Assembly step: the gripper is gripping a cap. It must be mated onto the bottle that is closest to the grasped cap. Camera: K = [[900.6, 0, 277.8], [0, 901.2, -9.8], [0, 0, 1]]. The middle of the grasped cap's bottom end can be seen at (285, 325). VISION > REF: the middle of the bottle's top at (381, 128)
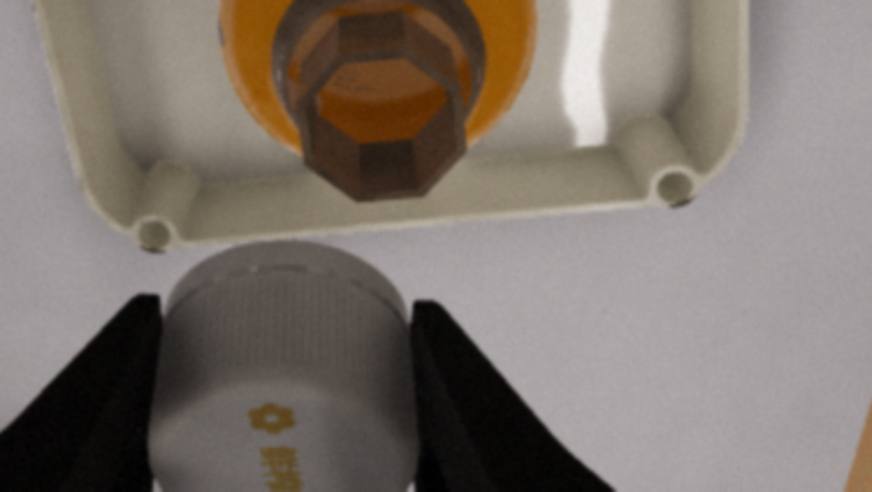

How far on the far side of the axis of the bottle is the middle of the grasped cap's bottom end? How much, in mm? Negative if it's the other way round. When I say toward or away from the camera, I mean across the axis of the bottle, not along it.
16
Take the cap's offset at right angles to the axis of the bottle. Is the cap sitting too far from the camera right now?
Yes
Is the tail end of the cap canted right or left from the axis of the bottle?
right
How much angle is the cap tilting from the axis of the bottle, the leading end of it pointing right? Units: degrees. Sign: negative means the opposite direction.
-3.2
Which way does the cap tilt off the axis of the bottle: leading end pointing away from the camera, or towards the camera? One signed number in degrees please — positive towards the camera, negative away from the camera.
12.8
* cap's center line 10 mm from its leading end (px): (284, 396)
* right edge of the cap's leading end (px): (408, 327)
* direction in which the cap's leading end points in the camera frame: [0.03, -0.52, 0.86]
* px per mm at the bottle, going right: 6.9
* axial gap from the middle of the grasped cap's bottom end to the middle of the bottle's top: 24 mm
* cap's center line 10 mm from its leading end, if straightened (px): (279, 382)
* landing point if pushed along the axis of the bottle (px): (297, 220)
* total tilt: 13.1°
